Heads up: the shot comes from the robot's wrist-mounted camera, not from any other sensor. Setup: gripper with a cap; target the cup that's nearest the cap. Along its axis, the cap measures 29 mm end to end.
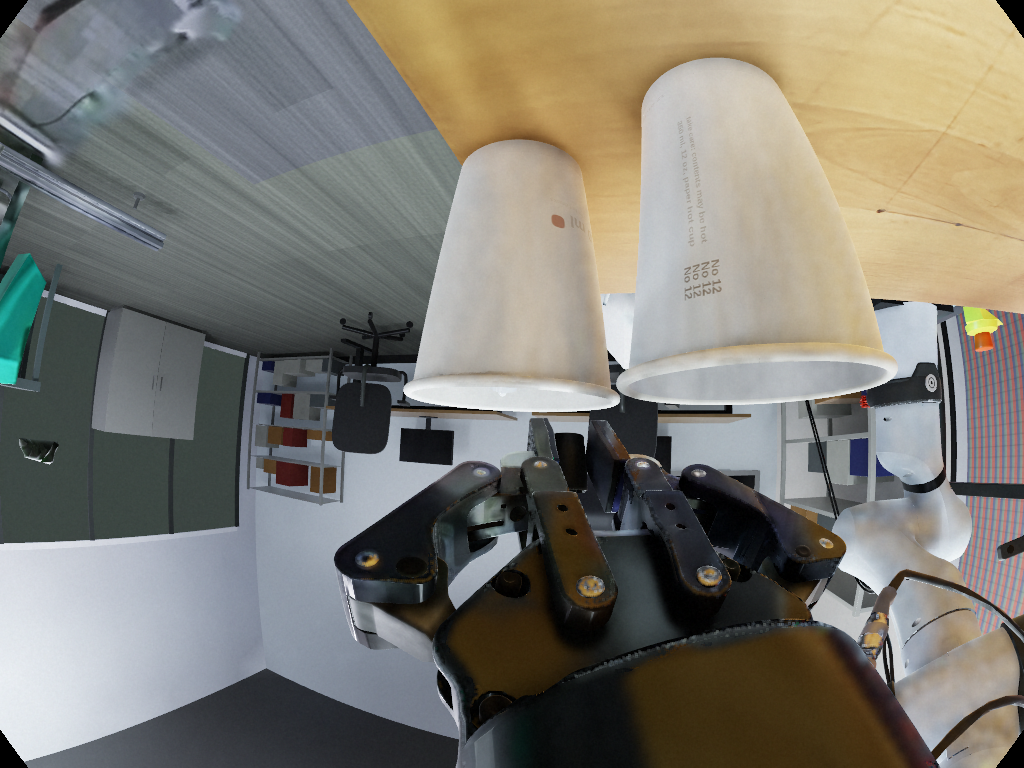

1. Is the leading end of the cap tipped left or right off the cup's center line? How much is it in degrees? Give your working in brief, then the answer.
Leading end at x=565, y=436
10 mm back along its center line: x=565, y=459
If it were straight, that would be at x=564, y=460
The difference has a component of 0.6 px right
At about 2.38 px/mm, that's 0.6 / 2.38 = 0.3 mm
Its tail end leans asin(0.3 / 10) = 2° that way, so its leading end points left
So: 2° left
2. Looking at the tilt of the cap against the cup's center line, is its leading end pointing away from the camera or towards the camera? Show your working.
If it were straight, the cap would be seen about 88° from end-on
It's seen about 77° from end-on
Its tail end leans 88 - 77 = 11° towards the camera, so its leading end points away from the camera
So: away
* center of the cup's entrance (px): x=511, y=401
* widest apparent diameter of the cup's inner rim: 201 px
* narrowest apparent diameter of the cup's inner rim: 22 px
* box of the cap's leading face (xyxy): [546, 431, 583, 440]
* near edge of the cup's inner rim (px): x=503, y=387
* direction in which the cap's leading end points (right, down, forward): [0.03, -0.94, 0.35]
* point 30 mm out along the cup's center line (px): x=508, y=474
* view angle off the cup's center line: 84°
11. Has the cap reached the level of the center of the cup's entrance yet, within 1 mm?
no
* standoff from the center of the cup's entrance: 13.3 mm
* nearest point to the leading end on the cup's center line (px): x=510, y=434
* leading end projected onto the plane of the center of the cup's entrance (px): x=566, y=404
